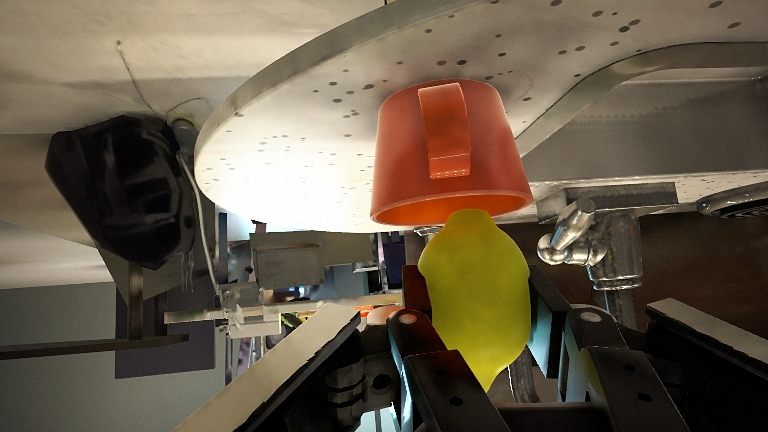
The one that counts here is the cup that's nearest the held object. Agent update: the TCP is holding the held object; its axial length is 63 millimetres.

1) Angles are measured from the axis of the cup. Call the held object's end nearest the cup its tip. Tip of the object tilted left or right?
Right
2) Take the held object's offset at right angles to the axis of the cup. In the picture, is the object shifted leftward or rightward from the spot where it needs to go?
It's shifted rightward.
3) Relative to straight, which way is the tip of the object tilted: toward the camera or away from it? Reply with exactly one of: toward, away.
away
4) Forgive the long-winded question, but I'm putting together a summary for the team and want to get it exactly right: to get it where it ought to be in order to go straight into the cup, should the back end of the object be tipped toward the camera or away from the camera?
Away
